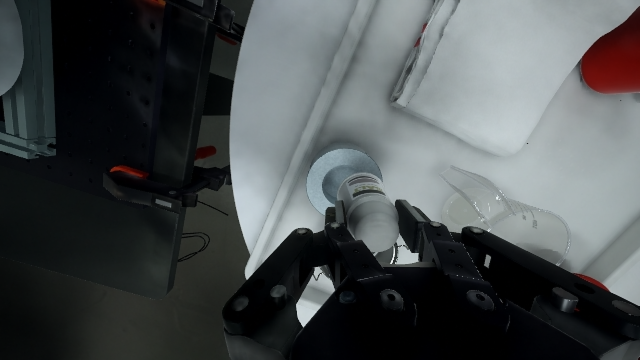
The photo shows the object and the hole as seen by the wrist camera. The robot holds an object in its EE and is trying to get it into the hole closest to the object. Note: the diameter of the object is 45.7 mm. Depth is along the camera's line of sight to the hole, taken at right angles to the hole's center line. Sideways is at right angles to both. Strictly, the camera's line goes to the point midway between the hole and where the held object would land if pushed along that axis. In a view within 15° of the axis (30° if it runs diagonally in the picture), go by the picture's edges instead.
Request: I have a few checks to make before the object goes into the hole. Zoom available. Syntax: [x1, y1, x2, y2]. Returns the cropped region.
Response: [290, 150, 420, 280]
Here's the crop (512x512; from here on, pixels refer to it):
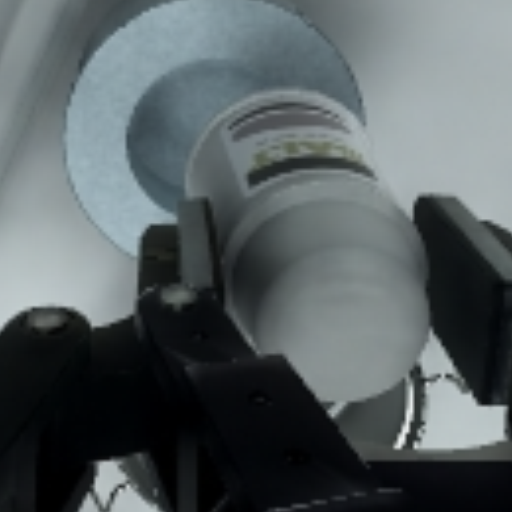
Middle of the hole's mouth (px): (212, 143)
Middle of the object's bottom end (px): (280, 178)
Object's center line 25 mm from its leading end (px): (298, 221)
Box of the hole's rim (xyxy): [126, 58, 299, 222]
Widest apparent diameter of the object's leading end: 192 px
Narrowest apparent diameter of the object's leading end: 175 px
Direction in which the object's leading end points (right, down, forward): [0.03, -0.30, 0.95]
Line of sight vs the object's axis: 23°
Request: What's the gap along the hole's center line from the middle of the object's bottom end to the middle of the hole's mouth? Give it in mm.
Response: Hard to tell at this size: about 5 to 28 mm. A closer look would settle it.
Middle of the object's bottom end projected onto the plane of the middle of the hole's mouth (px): (265, 145)
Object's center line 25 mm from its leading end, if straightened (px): (298, 221)
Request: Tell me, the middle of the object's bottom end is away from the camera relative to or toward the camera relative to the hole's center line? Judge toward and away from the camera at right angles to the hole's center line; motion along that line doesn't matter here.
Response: Away
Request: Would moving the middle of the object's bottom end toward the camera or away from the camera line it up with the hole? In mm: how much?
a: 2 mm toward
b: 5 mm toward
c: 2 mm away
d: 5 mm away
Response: b
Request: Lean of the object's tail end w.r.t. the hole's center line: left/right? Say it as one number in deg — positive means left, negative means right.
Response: 0
